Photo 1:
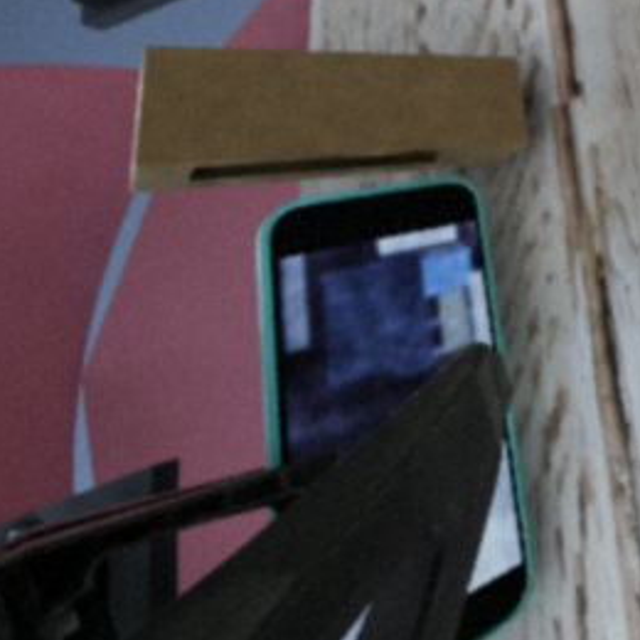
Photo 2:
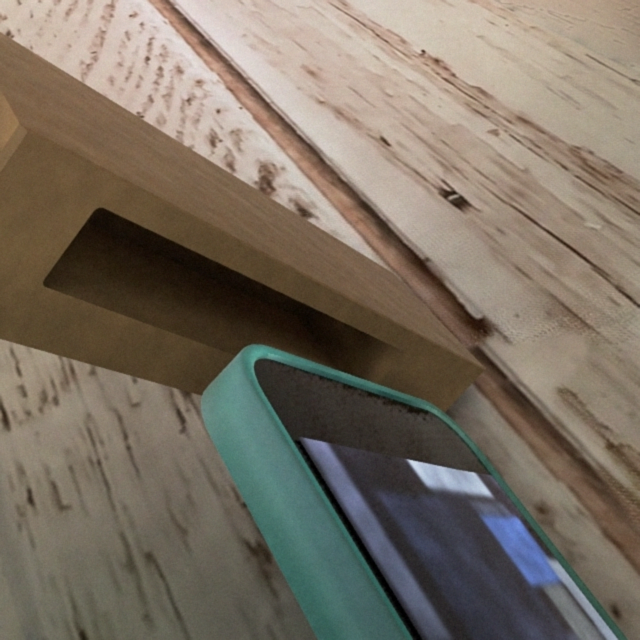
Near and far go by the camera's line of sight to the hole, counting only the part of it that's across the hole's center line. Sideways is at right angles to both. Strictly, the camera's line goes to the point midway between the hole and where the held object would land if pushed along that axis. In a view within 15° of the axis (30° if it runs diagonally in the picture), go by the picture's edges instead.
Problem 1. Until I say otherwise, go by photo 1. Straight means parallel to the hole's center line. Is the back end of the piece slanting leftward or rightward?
It slants rightward.
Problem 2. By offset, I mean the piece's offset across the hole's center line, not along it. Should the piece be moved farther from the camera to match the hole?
No
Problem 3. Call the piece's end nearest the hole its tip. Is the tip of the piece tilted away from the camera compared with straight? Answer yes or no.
no
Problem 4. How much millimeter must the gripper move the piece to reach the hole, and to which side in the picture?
15.4 mm to the left
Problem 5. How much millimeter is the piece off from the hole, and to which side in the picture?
15.4 mm to the right
